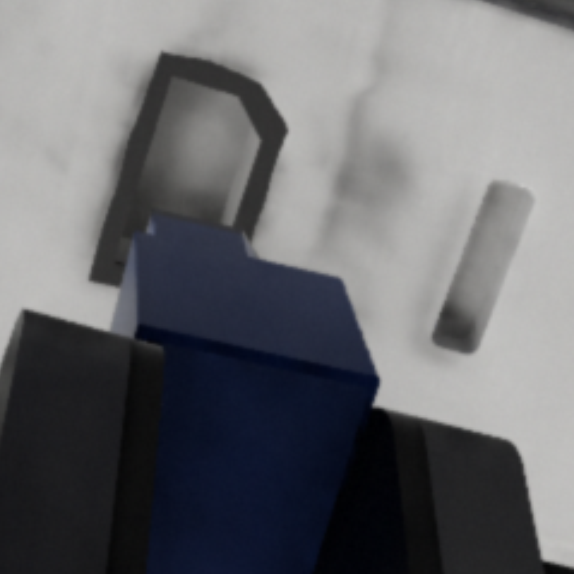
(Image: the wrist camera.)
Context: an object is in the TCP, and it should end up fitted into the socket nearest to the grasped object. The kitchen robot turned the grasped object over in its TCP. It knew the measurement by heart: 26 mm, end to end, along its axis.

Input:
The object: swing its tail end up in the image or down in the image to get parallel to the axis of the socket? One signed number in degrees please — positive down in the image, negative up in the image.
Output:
-2

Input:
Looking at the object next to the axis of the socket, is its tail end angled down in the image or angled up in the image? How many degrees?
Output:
down, 2 deg

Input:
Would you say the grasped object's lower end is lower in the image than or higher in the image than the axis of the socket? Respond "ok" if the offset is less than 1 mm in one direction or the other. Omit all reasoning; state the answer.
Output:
higher

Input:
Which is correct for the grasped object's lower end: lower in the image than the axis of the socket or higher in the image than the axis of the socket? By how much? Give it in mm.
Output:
higher, 1.7 mm

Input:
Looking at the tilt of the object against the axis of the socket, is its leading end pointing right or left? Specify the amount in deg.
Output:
0 deg
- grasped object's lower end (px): (187, 351)
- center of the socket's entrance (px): (192, 185)
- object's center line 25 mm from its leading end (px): (206, 539)
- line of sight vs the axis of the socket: 14 deg
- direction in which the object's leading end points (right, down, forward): [-0.07, -0.35, 0.93]
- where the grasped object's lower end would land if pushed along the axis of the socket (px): (166, 168)
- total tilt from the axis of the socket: 2 deg
